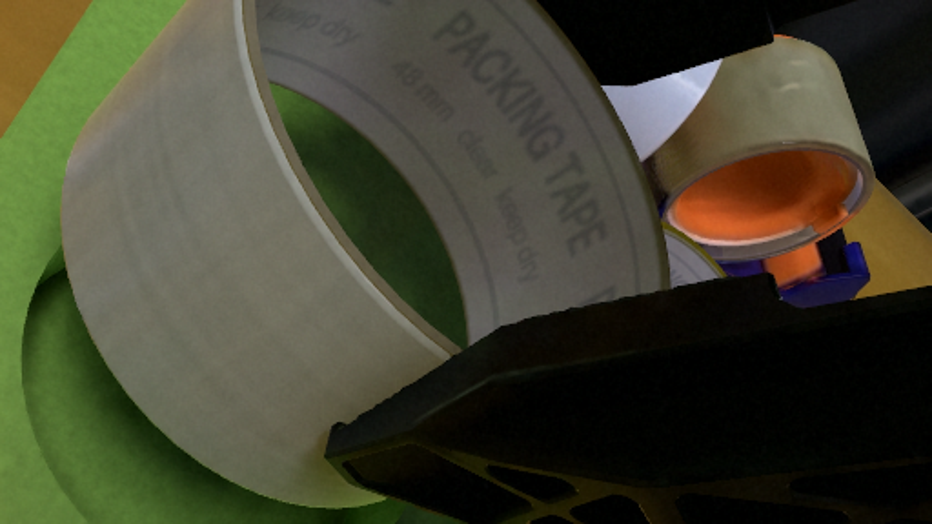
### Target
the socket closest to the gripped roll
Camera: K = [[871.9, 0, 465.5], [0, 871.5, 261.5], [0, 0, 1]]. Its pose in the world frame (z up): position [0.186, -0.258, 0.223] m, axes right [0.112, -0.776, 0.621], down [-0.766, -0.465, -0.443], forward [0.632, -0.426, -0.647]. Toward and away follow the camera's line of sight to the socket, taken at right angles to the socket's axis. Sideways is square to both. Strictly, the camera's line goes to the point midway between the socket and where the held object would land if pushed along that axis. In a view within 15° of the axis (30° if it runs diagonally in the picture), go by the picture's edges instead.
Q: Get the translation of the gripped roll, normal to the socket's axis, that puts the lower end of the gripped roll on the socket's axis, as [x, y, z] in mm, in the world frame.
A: [-3.4, -7.6, 0.0]

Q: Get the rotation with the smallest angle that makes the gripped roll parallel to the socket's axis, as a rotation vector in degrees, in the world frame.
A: [-5, -2, 0]

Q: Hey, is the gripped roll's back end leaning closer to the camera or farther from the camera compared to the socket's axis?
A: Farther

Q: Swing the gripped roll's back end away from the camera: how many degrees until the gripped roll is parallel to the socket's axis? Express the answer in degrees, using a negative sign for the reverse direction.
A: -4

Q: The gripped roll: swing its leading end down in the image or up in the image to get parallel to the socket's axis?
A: Down

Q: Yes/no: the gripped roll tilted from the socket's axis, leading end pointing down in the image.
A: No

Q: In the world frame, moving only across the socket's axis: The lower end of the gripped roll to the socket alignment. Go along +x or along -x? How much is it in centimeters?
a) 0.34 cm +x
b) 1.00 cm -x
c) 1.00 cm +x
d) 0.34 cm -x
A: d

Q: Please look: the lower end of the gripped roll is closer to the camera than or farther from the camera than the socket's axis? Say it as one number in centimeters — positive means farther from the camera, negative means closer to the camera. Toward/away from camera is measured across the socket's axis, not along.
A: -0.06

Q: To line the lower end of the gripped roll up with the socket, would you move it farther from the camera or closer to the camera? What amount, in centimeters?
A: Farther, 0.06 cm
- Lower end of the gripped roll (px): (303, 268)
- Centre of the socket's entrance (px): (253, 370)
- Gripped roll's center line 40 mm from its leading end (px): (470, 147)
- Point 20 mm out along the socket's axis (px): (306, 329)
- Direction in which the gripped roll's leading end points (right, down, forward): [-0.69, 0.43, 0.58]
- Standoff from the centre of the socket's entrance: 3.07 cm
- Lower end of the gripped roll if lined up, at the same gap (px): (337, 304)
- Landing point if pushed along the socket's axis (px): (222, 339)
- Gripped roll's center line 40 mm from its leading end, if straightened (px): (449, 140)
